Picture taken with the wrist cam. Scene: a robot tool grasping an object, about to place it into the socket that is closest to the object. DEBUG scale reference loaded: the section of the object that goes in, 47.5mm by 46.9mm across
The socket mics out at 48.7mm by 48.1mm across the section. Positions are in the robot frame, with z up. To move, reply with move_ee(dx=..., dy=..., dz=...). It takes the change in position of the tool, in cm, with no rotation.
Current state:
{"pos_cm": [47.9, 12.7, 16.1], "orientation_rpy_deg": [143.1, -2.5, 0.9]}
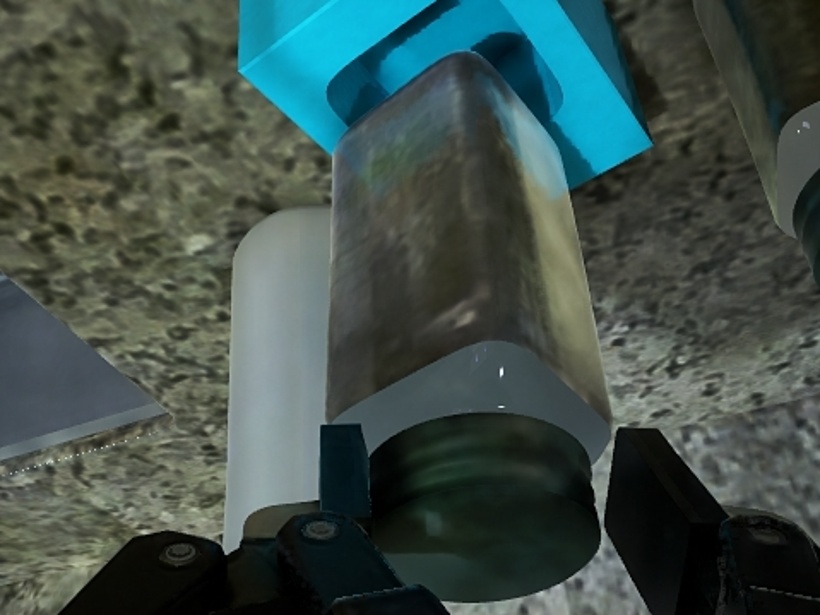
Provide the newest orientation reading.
[143.1, -2.5, 0.9]
